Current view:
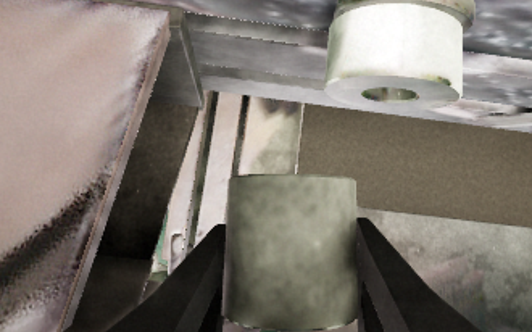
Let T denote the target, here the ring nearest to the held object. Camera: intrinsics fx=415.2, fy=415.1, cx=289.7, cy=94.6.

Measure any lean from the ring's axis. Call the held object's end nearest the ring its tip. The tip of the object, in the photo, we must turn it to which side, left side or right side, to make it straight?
right
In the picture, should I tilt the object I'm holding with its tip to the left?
No
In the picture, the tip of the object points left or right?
left
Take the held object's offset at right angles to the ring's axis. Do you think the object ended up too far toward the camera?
Yes
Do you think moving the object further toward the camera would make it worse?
Yes
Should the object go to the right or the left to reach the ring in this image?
The right
